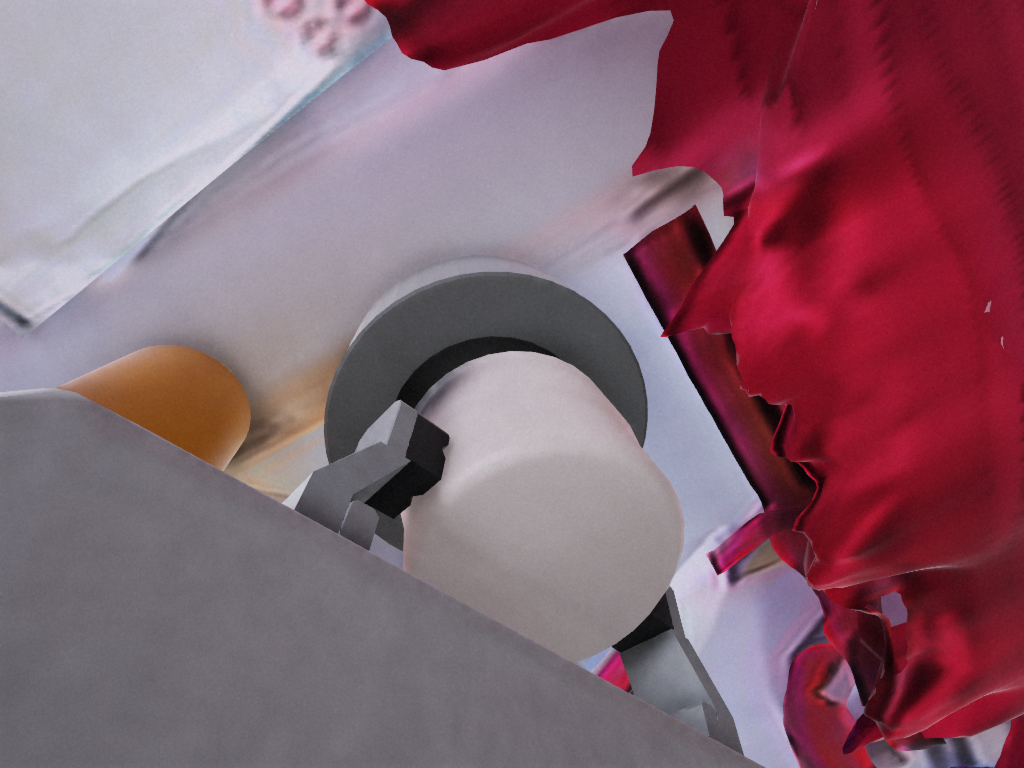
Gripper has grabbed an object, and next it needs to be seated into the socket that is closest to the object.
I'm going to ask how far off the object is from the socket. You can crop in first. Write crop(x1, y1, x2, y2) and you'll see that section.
crop(290, 180, 670, 560)
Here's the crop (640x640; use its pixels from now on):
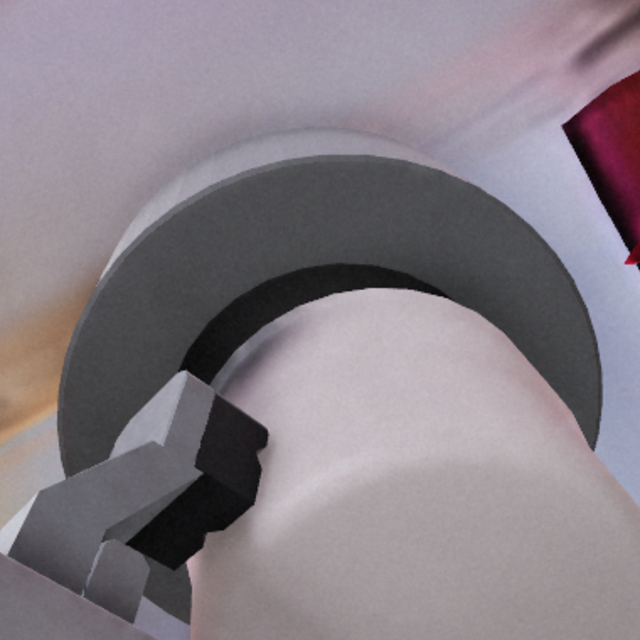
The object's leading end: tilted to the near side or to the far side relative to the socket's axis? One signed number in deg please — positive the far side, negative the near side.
-2
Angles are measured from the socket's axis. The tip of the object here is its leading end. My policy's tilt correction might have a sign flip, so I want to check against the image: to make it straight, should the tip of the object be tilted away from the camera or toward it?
The tip should be tilted away from the camera.
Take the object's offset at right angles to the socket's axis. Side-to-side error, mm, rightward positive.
4.4 mm
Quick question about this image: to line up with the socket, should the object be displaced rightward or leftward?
It should be displaced leftward.
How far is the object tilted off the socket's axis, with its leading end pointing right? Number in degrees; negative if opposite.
-1
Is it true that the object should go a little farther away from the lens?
Yes
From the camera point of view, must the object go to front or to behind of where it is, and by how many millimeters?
To behind, 1.1 mm
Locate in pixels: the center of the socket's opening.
[342, 431]
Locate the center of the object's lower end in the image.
[374, 462]
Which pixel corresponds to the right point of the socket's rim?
[507, 382]
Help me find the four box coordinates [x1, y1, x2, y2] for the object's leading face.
[188, 288, 547, 612]
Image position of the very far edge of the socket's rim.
[383, 570]
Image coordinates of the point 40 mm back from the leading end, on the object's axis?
[418, 590]
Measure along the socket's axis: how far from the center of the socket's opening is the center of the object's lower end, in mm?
19.2 mm
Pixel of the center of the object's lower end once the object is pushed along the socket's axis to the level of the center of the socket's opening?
[360, 421]
